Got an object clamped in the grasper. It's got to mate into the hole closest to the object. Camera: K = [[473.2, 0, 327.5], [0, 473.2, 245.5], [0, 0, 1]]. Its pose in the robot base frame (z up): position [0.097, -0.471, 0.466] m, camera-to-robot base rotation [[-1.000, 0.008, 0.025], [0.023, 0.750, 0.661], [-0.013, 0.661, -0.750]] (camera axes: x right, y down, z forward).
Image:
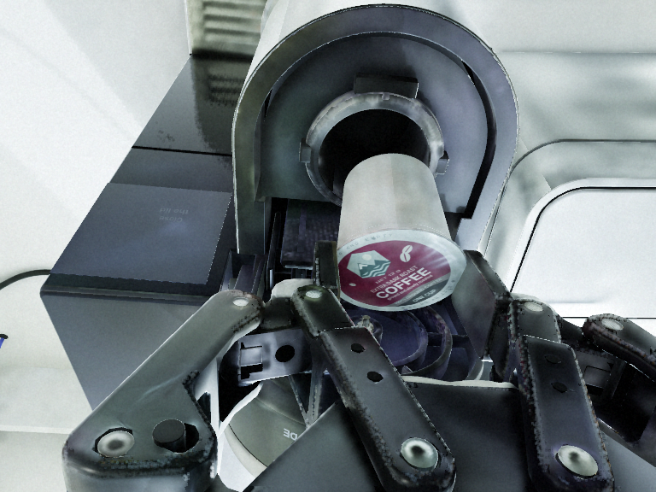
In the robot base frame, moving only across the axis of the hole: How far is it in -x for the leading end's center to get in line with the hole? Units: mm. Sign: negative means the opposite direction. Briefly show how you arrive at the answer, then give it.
Move right ≈ -4.6 mm, along [-0.99, -0.16, 0.00]
Move away from the camera ≈ -9.6 mm, along [-0.16, 0.99, 0.00]
x: -4.6 × -0.99 + -9.6 × -0.16 = 6.1 mm
Final answer: -6.1
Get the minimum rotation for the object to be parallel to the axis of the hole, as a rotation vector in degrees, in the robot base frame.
[10, -1, 0]
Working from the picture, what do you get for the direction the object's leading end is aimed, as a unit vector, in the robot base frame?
[-0.02, -0.17, -0.99]
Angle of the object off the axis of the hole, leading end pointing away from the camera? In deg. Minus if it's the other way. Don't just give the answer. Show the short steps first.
Leading end at [388, 187]
30 mm back along its center line: [393, 243]
If it were straight, that would be at [395, 233]
The difference has a component of 9.9 px away from the camera
At about 2.03 px/mm, that's 9.9 / 2.03 = 4.9 mm
Its tail end leans asin(4.9 / 30) = 9° that way, so its leading end points towards the camera
Final answer: -9
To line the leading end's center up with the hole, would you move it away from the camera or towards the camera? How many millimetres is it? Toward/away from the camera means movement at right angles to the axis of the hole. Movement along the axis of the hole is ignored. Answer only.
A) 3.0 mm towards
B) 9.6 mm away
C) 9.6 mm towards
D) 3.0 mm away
C
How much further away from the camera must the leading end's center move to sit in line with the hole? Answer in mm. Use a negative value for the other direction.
-9.6
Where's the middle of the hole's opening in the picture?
[374, 161]
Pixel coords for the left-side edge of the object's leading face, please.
[344, 192]
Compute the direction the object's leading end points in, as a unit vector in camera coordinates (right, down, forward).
[0.03, -0.78, 0.63]
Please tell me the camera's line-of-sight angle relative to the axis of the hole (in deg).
32
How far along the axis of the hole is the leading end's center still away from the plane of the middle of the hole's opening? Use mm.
5.9 mm
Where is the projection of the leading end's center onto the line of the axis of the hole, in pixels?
[375, 169]
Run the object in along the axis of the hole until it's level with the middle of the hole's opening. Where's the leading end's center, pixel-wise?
[387, 179]
